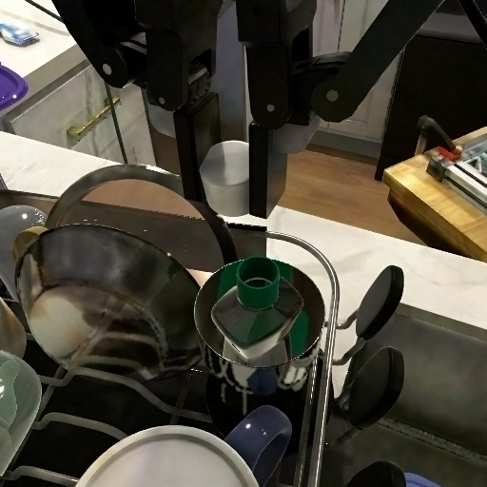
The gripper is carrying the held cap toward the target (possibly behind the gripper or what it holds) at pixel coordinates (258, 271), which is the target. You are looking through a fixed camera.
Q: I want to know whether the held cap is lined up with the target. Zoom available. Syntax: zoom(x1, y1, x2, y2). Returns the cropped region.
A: zoom(150, 110, 380, 340)
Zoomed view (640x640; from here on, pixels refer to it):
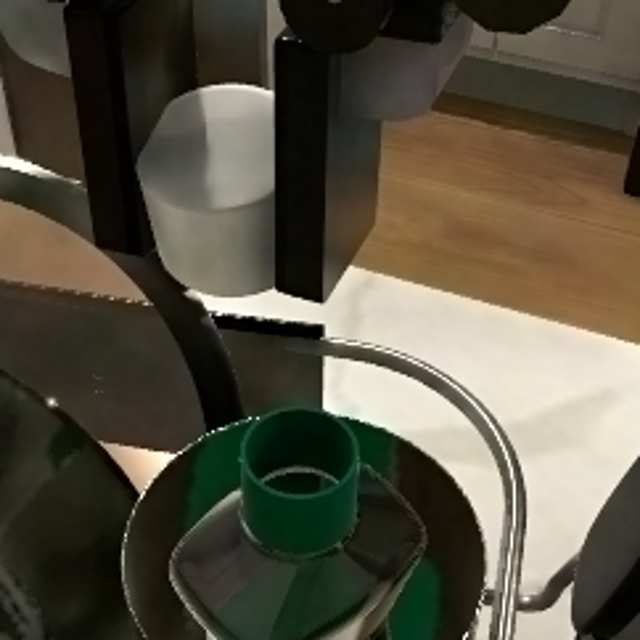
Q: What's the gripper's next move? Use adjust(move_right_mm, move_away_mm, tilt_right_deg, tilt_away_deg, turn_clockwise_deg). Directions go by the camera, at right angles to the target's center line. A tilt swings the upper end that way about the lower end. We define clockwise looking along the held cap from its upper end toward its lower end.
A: adjust(8.7, -2.2, 5, 10, 0)
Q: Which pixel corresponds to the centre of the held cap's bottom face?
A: (237, 232)
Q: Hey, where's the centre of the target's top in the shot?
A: (299, 450)
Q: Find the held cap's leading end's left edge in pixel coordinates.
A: (157, 238)
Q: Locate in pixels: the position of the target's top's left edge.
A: (239, 452)
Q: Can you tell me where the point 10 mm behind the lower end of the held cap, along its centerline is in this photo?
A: (229, 185)
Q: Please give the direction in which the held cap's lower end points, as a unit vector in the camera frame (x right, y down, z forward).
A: [0.11, 0.54, 0.83]
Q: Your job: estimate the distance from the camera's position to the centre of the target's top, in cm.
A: 21.2 cm
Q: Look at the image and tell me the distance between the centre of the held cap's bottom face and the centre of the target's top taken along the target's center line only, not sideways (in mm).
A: 46.5
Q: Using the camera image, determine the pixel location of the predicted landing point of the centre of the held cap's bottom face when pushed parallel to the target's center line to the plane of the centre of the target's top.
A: (247, 441)
